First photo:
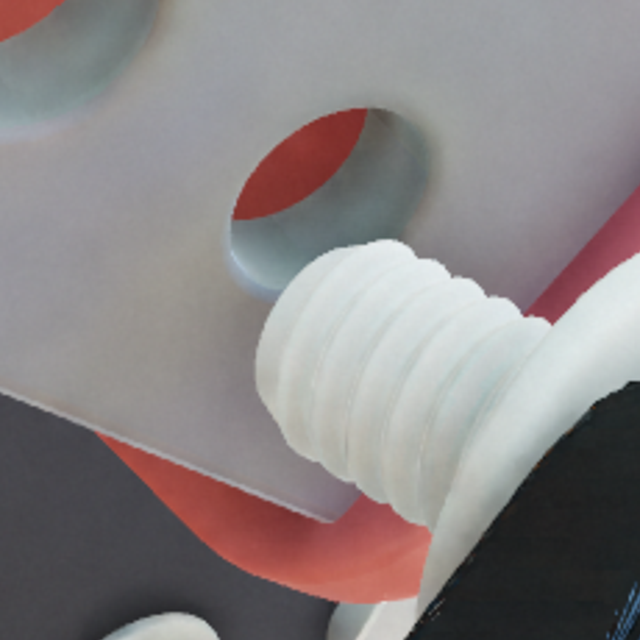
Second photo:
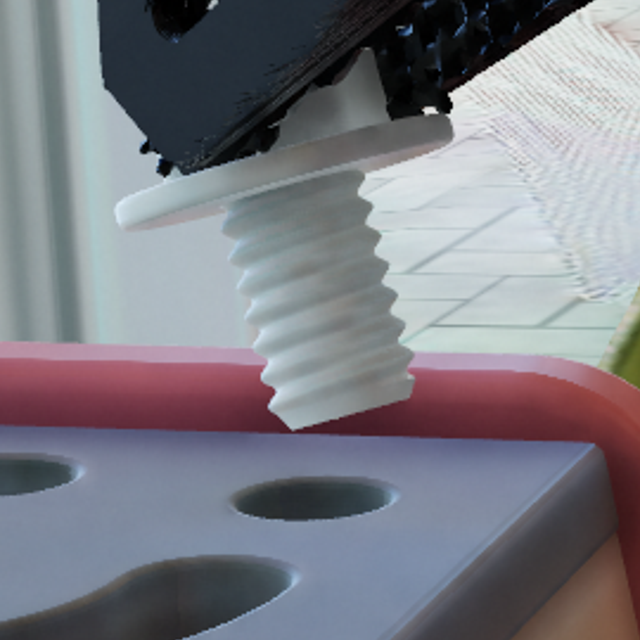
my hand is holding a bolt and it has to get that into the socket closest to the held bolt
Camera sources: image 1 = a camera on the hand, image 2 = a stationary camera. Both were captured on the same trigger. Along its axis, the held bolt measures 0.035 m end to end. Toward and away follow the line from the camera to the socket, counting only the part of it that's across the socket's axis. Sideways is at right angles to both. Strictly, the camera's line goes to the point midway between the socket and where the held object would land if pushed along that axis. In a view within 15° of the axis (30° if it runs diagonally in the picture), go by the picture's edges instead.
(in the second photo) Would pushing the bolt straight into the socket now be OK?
Not yet. Swing the bolt's back end 12 deg right and 14 deg toward the camera, pivoting on its leading end. Shift the bolt 4.2 mm left and 4.5 mm away from the camera. Then push it straight in.
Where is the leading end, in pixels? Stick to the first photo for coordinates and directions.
(324, 330)
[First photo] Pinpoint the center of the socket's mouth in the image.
(333, 204)
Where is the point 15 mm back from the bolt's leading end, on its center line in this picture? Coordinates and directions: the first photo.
(498, 430)
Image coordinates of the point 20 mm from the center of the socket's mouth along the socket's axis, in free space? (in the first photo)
(486, 379)
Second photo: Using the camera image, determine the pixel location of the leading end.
(351, 413)
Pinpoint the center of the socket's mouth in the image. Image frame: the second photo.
(314, 499)
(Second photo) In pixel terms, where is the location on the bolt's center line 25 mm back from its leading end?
(284, 167)
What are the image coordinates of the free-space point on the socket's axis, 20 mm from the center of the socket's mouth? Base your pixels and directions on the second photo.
(301, 302)
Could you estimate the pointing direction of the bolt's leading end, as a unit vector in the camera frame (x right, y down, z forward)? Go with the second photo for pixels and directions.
[0.26, 0.96, -0.03]
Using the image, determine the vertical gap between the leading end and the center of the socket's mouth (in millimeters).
9.5 mm
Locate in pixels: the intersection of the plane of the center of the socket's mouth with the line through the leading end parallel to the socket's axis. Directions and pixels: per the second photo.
(357, 507)
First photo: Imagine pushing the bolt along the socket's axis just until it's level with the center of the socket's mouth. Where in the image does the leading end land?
(257, 248)
